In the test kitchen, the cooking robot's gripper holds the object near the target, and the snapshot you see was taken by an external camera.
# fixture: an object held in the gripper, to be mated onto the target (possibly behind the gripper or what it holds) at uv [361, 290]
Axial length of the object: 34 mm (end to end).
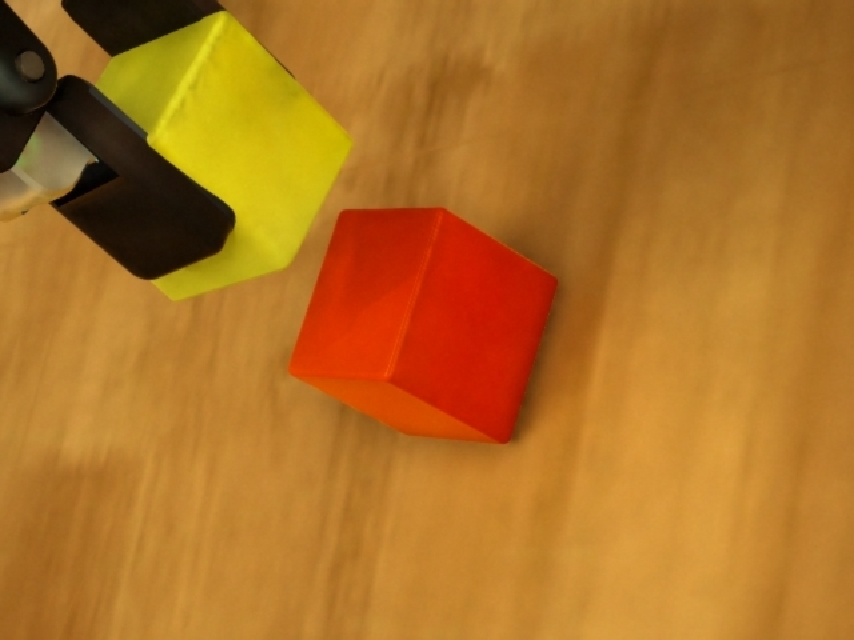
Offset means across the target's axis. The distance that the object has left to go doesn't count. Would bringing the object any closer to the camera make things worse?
No
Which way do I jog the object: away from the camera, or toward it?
toward
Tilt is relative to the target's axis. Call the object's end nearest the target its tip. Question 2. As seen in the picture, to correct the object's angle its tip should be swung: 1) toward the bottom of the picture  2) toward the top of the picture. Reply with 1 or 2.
2
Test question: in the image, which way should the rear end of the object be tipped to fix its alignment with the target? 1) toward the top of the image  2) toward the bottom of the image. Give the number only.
2
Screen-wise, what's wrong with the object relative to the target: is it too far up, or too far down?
It's too far up on the screen.
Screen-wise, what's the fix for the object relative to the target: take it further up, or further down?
Take it further down on the screen.
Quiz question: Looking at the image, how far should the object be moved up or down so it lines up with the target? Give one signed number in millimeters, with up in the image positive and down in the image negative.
-2.1 mm
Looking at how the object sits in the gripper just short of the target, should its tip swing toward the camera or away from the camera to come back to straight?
Its tip should swing 6° away from the camera.
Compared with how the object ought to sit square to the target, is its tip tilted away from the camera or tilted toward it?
Toward it
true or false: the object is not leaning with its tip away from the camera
true
